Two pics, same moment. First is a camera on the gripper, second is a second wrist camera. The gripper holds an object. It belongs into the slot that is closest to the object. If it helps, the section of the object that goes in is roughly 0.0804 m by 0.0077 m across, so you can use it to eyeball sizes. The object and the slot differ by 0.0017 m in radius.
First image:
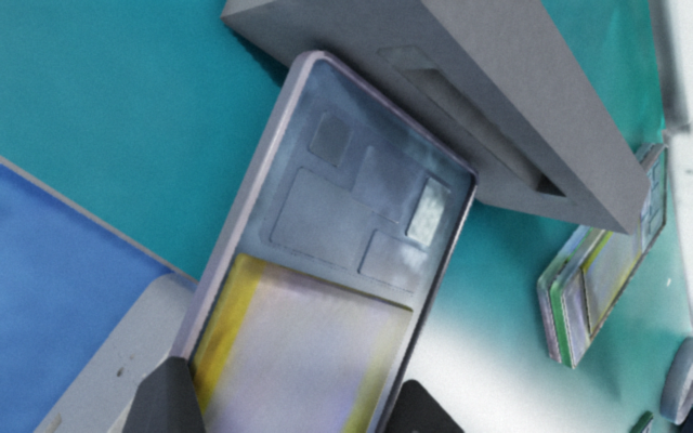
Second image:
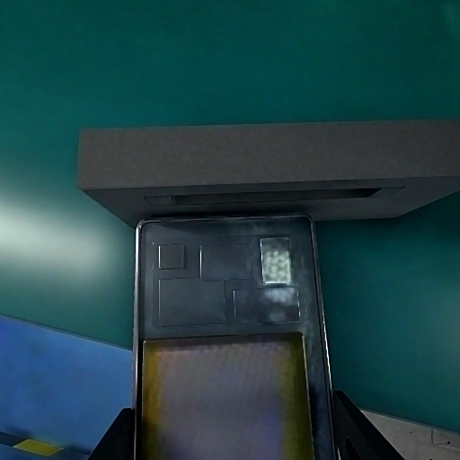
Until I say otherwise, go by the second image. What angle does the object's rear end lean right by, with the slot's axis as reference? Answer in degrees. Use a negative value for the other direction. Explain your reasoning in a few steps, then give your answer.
Leading end at (226, 216)
50 mm back along its center line: (230, 329)
If it were straight, that would be at (231, 329)
The difference has a component of 1.6 px left
At about 2.33 px/mm, that's 1.6 / 2.33 = 0.7 mm
Its rear end leans asin(0.7 / 50) = 1° that way, so its leading end points right
Answer: -1

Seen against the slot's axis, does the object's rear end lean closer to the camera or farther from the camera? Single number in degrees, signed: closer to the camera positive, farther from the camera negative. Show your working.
If it were straight, the object would be seen about 76° from end-on
It's seen about 75° from end-on
Its rear end leans 76 - 75 = 1° closer to the camera, so its leading end points farther from the camera
Answer: 1

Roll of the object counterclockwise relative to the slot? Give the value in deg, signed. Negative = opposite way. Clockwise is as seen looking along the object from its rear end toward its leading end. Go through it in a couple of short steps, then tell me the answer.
Across its leading end, its midline runs from (142, 219) to (307, 213)
Matched to the slot, that would run from (142, 218) to (307, 214)
So it's rolled about 1° counterclockwise
Answer: 1

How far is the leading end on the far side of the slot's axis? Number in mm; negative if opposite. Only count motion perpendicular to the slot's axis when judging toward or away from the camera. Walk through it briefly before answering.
The second image: leading end at (226, 216), slot at (274, 196)
The first image: leading end at (408, 120), slot at (499, 145)
Let g be the gap along the axis, d the offset away from the second image's camera, and s the offset to the right in the second image
s ≈ -21.2 mm
In the second image it looks 6.8 mm out along the axis: 0.95 g + 0.3 d + 0.03 s = 6.8
In the first image it looks -26.7 mm across the axis (right is positive): -0.77 d + 0.64 s = -26.7
Solving: g = 2.4 mm, d = 17.1 mm
Answer: 17.1
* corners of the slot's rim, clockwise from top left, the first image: (399, 70), (435, 68), (568, 197), (537, 192)
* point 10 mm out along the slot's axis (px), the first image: (487, 177)
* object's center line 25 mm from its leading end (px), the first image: (377, 198)
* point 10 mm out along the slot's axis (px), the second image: (276, 220)
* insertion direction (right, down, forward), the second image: [-0.05, -0.98, 0.20]
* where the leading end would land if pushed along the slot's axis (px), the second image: (225, 211)
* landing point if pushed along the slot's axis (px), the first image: (411, 112)

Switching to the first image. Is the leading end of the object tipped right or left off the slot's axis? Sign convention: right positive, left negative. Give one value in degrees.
0
